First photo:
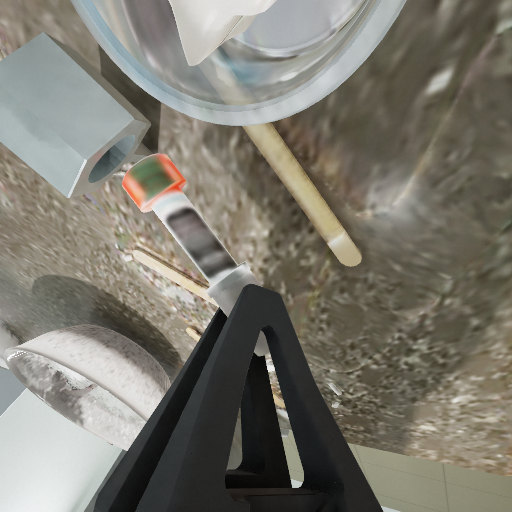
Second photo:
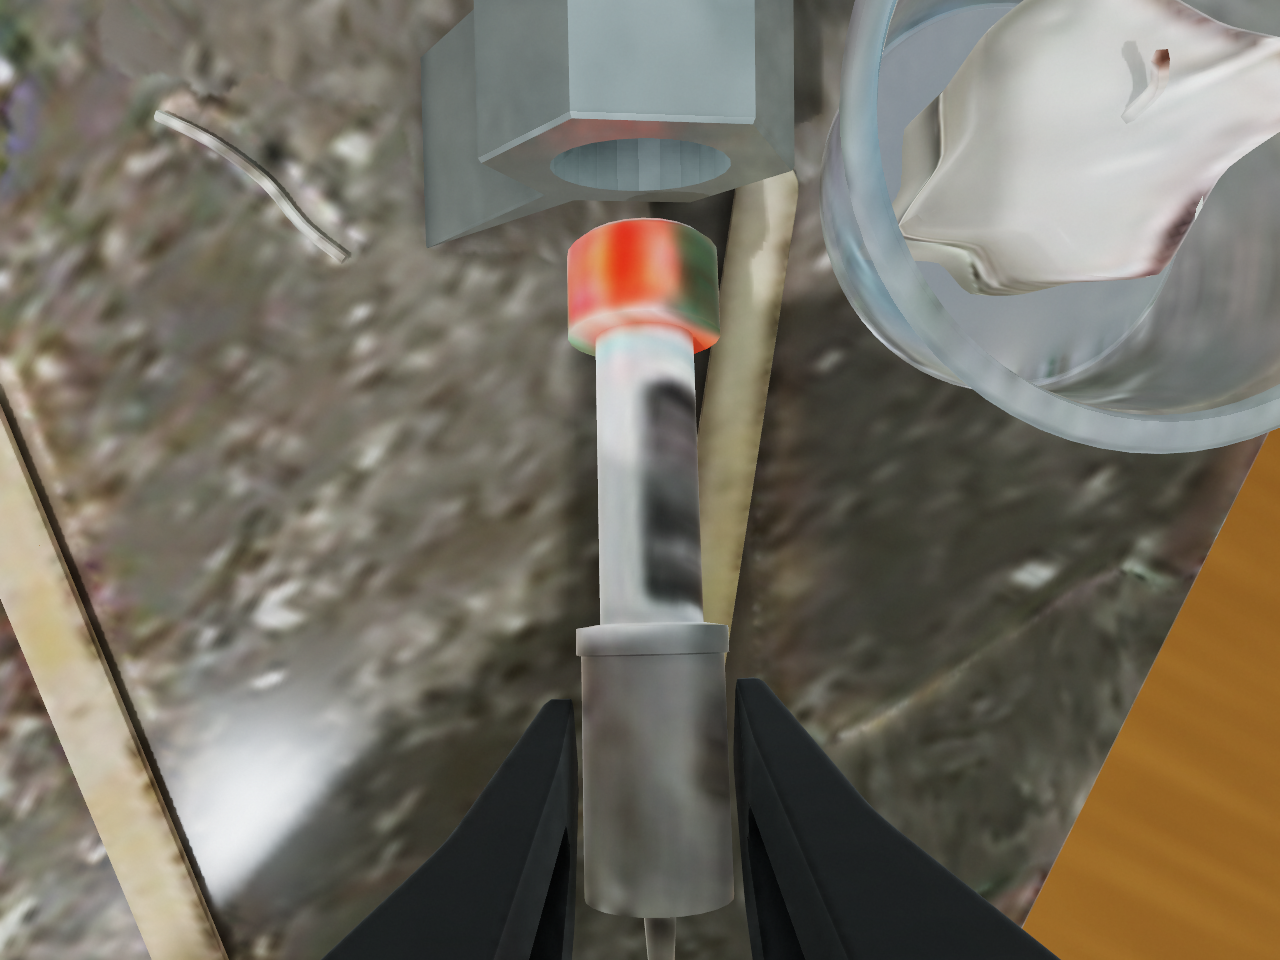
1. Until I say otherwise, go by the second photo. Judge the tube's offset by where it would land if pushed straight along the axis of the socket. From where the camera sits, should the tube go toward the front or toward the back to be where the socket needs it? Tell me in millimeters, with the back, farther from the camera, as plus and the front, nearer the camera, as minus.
-6 mm
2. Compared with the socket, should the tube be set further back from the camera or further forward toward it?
Further forward
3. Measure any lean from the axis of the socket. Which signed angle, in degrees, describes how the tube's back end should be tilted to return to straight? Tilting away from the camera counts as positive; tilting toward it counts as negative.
+14°
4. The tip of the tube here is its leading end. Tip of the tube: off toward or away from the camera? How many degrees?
Away, 14°
